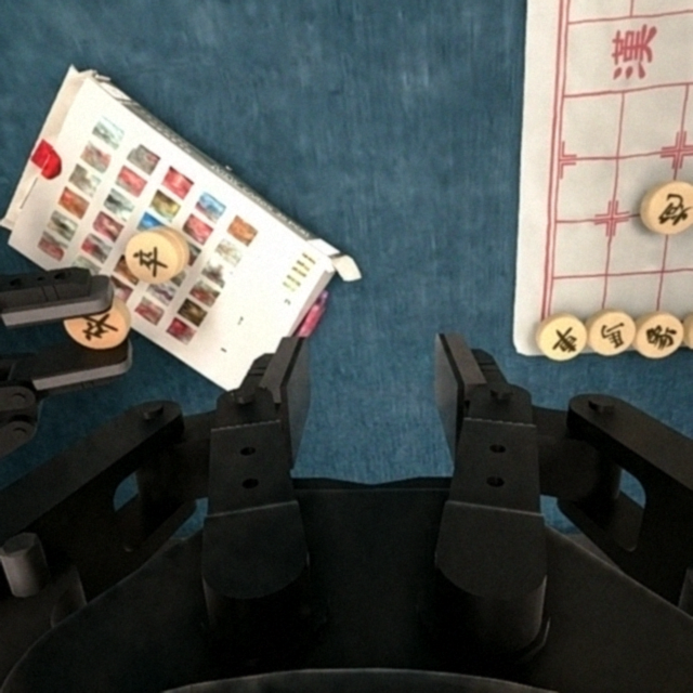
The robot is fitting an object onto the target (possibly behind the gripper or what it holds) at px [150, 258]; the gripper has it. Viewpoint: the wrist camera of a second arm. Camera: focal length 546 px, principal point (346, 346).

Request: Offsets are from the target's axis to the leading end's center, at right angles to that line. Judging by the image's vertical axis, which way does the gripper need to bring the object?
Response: Up
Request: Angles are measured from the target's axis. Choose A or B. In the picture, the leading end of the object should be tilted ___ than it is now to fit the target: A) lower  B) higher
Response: A
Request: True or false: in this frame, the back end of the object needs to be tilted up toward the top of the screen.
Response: True
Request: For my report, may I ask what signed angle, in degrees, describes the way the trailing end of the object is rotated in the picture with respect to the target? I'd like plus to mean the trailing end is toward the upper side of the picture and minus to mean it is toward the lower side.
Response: -15°
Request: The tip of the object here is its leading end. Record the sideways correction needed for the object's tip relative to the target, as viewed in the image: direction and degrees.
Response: Right, 7°
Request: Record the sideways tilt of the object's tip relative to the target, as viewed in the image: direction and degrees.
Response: Left, 7°
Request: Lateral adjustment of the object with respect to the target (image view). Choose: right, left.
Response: Right
